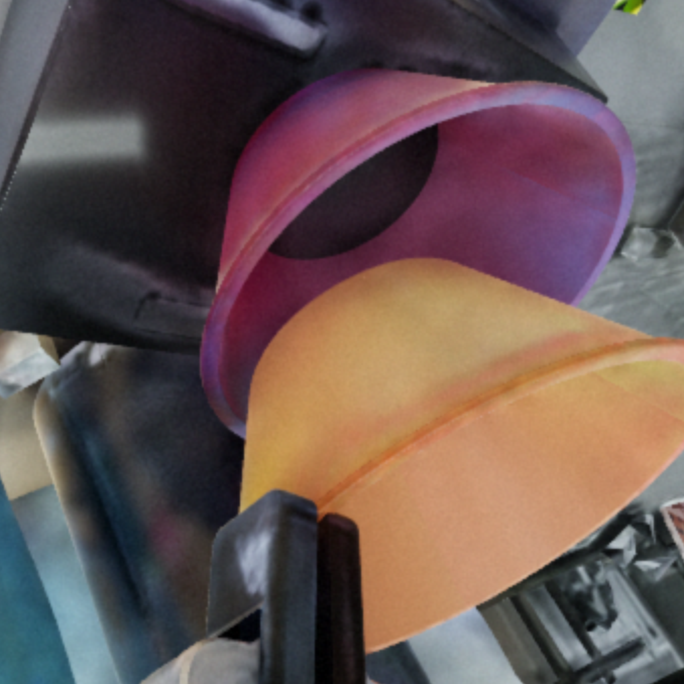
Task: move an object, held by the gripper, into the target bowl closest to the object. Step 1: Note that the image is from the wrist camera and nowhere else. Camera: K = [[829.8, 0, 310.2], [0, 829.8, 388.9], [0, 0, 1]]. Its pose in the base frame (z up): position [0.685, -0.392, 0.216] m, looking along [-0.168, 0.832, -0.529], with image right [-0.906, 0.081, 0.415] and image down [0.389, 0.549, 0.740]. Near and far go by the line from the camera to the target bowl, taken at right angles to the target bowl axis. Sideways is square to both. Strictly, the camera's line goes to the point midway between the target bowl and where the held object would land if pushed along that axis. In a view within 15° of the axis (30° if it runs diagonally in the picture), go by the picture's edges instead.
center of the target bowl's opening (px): [427, 303]
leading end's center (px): [363, 347]
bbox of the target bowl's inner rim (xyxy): [221, 105, 620, 441]
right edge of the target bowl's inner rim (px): [621, 172]
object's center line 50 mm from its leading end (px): [465, 509]
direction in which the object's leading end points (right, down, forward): [-0.42, -0.75, 0.51]
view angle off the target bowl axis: 57°
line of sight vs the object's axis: 59°
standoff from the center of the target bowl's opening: 1.1 mm
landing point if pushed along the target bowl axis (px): [361, 344]
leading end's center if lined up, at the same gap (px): [430, 306]
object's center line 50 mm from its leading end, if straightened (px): [464, 508]
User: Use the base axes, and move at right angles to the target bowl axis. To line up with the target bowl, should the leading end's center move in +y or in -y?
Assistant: -y
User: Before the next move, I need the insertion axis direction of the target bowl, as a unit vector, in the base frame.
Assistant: [0.00, 0.00, -1.00]
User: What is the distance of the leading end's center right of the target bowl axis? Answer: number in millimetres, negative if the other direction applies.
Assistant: -19.7
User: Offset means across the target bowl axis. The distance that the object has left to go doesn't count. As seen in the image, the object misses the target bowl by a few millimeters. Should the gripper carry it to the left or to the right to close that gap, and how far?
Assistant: To the right, 19.7 mm
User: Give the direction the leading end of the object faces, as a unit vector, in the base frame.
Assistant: [0.01, -0.02, -1.00]
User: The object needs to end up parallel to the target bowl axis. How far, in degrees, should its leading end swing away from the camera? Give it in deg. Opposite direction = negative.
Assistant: 1
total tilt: 1°
